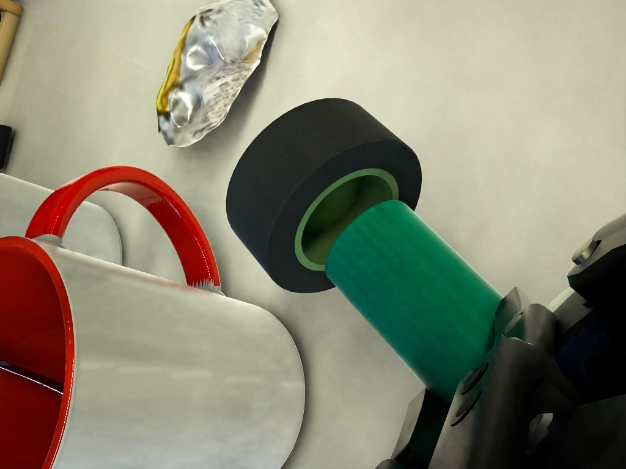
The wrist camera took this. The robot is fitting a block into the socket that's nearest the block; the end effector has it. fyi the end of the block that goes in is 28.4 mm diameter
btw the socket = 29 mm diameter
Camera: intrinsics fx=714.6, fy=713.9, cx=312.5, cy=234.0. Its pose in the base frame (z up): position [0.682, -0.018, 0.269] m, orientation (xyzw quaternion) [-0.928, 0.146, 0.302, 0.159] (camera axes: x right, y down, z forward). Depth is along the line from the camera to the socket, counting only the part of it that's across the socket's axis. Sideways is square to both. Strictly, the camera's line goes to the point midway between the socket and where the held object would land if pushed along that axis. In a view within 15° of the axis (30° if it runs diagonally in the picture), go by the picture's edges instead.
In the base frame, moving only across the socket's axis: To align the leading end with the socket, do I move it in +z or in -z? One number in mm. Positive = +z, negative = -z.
+5.9

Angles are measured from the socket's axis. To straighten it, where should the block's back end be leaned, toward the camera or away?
It should be leaned toward the camera.

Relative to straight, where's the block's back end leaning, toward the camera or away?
It's leaning away from the camera.

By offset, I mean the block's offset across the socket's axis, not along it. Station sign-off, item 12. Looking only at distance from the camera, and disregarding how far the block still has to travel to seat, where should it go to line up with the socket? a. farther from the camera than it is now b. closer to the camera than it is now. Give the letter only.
b

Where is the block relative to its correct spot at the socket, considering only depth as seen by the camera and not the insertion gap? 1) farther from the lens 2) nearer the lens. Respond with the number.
1

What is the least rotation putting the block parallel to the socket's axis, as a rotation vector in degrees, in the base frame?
[-6, -3, 2]

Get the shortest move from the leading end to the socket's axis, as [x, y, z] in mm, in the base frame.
[1.4, 0.8, 5.9]
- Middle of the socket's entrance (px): x=348, y=221
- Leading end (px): x=365, y=240
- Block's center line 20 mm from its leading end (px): x=415, y=291
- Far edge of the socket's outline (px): x=369, y=243
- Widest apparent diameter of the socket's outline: 111 px
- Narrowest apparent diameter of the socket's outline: 63 px
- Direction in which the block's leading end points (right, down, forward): [-0.59, -0.65, 0.49]
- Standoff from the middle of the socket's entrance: 4.0 mm
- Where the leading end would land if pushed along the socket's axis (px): x=357, y=231
